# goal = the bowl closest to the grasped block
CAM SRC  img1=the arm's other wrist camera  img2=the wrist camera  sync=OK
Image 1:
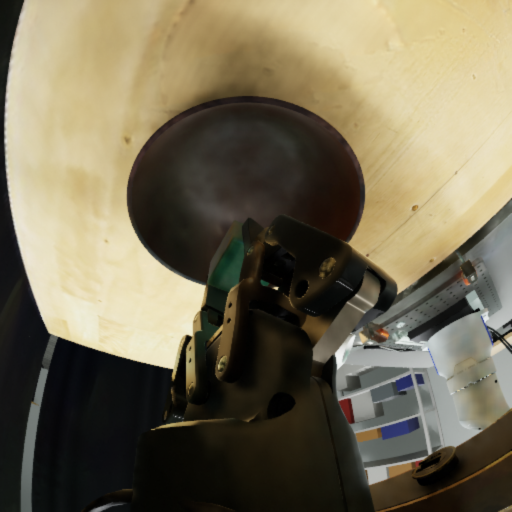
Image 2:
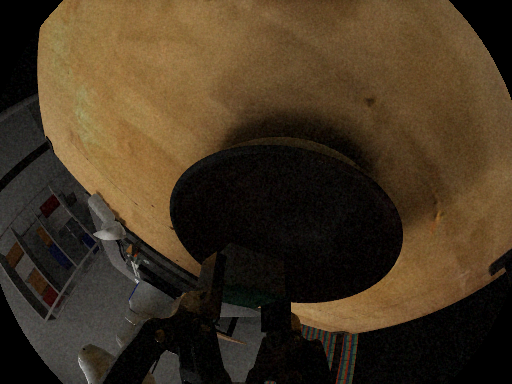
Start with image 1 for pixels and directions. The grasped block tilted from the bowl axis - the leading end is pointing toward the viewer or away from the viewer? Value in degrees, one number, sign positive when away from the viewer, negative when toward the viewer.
14

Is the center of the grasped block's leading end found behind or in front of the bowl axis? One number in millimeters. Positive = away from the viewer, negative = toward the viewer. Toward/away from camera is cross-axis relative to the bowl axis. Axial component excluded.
21

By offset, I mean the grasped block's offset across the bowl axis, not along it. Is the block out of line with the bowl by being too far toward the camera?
No

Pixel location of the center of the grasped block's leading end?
[244, 251]

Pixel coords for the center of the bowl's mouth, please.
[246, 221]

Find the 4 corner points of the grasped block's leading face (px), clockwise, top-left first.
[234, 218], [281, 240], [253, 279], [209, 262]

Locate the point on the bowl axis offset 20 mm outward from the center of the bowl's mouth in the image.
[247, 242]

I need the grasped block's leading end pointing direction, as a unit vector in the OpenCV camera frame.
[-0.07, -0.56, 0.83]

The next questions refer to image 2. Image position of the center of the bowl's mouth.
[276, 261]

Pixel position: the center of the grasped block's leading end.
[244, 262]

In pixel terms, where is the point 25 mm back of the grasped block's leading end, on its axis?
[241, 297]

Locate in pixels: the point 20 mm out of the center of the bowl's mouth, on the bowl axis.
[269, 286]

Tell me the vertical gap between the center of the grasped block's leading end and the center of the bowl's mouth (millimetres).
9 mm

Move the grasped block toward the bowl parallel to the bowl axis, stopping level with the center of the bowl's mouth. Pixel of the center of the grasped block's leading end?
[248, 252]

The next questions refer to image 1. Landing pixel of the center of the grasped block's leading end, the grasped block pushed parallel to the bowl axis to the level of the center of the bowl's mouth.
[244, 243]

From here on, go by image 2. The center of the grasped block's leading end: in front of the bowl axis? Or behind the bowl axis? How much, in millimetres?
in front, 1 mm
